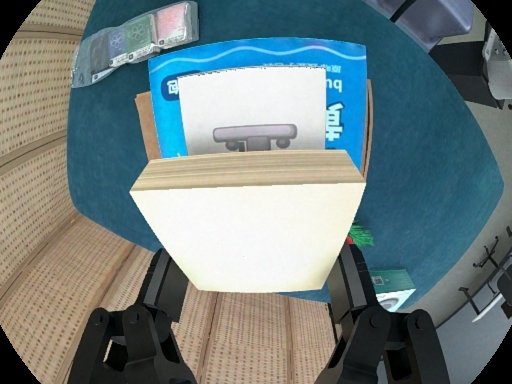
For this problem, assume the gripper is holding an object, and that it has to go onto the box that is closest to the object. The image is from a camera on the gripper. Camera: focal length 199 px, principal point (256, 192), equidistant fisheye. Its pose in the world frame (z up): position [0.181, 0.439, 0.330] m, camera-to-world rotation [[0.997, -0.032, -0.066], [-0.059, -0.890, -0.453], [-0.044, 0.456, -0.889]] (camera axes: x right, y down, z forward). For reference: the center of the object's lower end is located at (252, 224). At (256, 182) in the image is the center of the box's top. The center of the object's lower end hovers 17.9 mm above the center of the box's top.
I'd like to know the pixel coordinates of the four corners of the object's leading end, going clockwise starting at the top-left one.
(150, 160), (345, 147), (317, 261), (202, 263)

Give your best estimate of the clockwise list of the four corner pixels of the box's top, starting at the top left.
(175, 76), (326, 65), (313, 258), (210, 259)

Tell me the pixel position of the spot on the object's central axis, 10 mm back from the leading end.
(251, 243)

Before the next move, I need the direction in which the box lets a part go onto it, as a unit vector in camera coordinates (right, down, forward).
[0.04, -0.46, 0.89]

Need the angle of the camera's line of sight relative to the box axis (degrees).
24

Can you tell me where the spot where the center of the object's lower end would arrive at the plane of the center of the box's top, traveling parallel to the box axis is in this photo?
(254, 204)

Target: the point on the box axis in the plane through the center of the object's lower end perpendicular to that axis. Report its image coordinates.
(254, 199)

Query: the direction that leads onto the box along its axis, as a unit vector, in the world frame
[0.00, 0.00, -1.00]

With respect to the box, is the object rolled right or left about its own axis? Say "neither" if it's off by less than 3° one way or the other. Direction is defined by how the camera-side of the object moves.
neither

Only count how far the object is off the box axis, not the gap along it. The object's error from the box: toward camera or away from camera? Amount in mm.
Away from camera, 13.0 mm.

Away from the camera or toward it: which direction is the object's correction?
Toward the camera.

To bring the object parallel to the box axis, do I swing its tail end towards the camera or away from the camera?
towards

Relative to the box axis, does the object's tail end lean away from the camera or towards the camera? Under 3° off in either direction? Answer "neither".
away

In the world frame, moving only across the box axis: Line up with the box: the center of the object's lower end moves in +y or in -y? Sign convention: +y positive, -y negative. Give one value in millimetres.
12.9

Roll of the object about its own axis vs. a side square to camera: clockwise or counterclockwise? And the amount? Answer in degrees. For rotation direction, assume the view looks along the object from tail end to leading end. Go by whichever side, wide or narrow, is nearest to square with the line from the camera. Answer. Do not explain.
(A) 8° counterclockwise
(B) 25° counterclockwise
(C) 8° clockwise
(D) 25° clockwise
A

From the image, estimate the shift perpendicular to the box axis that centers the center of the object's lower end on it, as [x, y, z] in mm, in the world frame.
[1.9, 12.9, 0.0]
